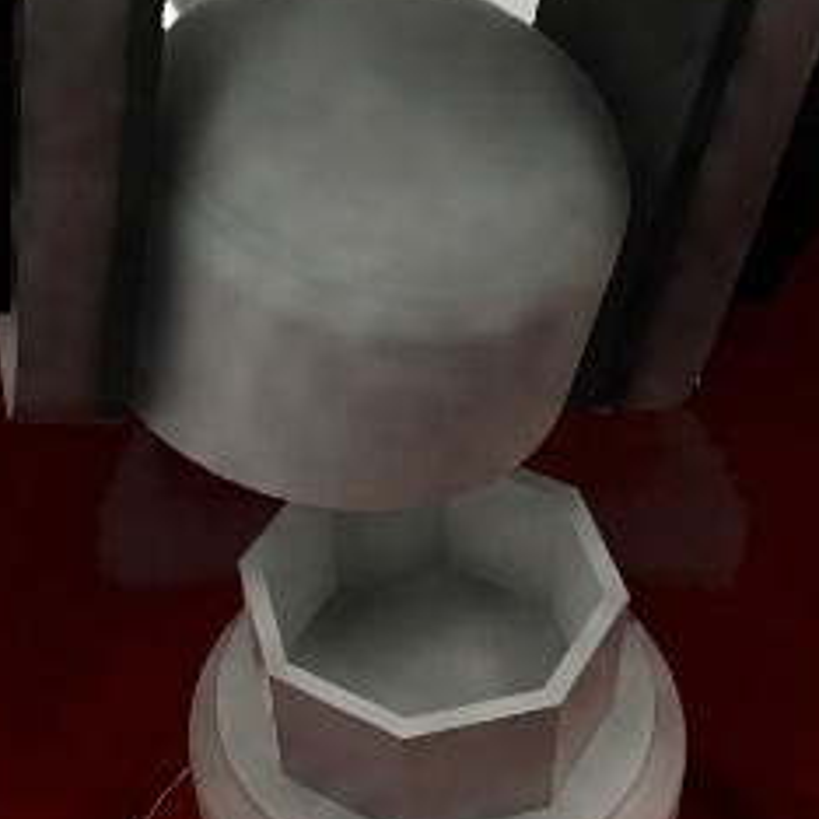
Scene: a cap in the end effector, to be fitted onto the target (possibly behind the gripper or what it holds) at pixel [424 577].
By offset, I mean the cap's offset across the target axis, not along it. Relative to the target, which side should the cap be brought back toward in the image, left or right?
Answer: Right
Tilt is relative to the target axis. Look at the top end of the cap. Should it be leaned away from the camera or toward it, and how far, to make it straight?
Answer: Away from the camera, 6 degrees
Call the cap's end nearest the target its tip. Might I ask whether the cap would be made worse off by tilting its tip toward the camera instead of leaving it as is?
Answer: No
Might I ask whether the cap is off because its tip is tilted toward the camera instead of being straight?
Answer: No
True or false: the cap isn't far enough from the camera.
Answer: False
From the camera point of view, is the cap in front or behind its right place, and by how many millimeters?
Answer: Behind, 8.3 mm
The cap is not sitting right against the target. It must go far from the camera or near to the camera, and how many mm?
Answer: Near to the camera, by 8.3 mm.
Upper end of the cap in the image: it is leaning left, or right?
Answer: right
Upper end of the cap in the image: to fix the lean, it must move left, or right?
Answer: left
